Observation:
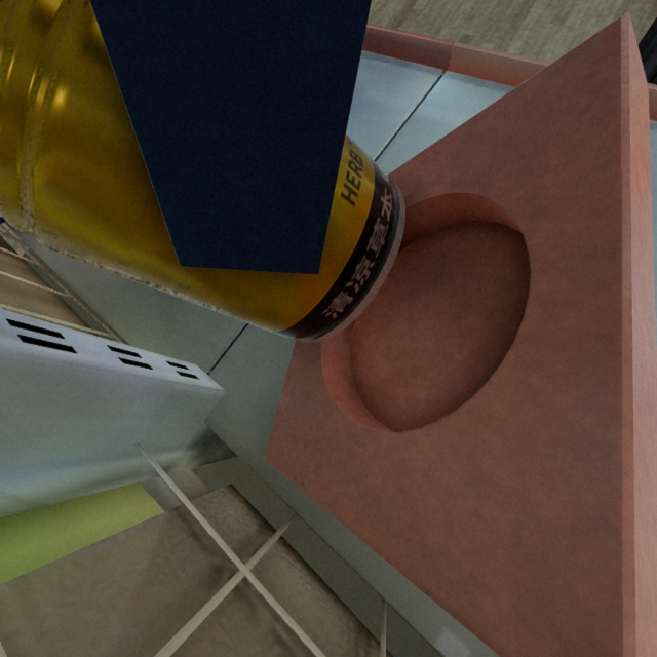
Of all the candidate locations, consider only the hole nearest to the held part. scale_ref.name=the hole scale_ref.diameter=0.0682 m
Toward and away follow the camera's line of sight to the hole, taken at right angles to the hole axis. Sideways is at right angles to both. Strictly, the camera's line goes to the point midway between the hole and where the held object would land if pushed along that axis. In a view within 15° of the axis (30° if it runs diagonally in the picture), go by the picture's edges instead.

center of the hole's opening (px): (392, 306)
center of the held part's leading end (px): (332, 260)
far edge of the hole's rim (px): (341, 275)
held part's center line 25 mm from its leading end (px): (274, 224)
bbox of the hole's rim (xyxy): [320, 193, 528, 432]
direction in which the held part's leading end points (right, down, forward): [0.76, 0.33, 0.55]
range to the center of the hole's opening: 8.3 cm
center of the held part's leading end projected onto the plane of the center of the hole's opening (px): (345, 267)
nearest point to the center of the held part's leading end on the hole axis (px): (376, 297)

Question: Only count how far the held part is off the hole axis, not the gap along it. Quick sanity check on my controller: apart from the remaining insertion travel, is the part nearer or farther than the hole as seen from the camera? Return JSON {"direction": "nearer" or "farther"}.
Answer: {"direction": "farther"}

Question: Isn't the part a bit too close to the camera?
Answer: No

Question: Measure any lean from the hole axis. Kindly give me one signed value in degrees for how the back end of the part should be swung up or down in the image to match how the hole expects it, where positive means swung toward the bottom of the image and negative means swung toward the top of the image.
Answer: +2°

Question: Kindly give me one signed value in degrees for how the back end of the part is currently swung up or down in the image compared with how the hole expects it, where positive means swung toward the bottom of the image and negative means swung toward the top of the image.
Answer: -2°

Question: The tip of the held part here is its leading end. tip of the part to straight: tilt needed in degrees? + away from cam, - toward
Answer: -2°

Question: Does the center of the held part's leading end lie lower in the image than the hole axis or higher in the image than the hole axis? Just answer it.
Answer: higher

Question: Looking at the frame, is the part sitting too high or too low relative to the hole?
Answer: Too high
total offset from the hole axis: 34 mm
